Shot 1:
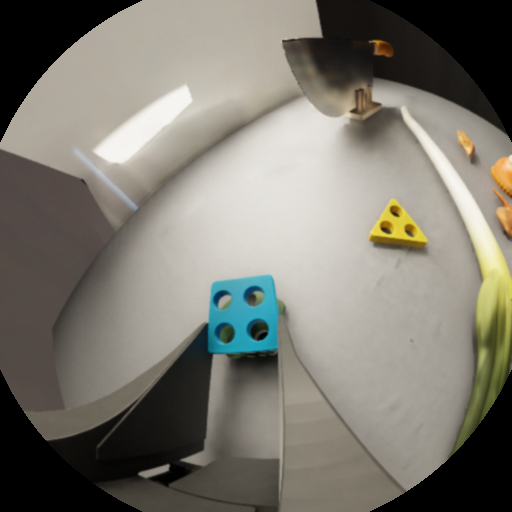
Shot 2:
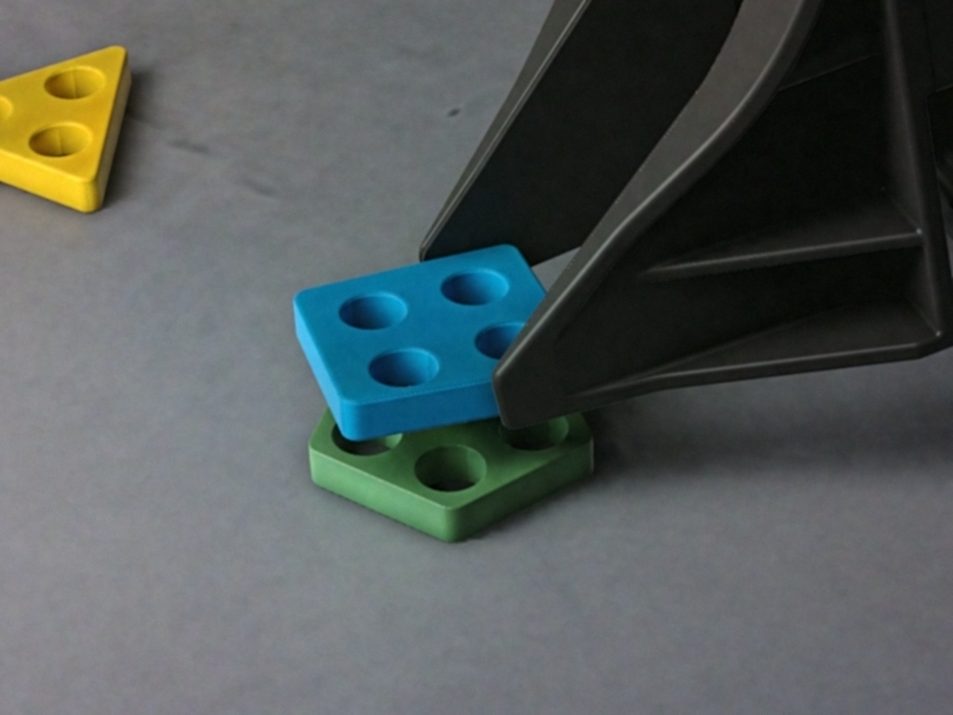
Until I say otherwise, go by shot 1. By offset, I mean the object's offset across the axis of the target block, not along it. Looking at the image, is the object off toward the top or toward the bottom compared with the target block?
It's off toward the top of the image.
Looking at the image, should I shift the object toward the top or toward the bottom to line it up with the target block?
Shift it toward the bottom of the image.
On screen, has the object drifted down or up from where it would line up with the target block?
Up
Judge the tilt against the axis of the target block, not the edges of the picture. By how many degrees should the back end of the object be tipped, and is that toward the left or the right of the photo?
4°, toward the left.
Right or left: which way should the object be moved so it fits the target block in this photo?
left
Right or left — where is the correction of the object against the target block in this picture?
Left
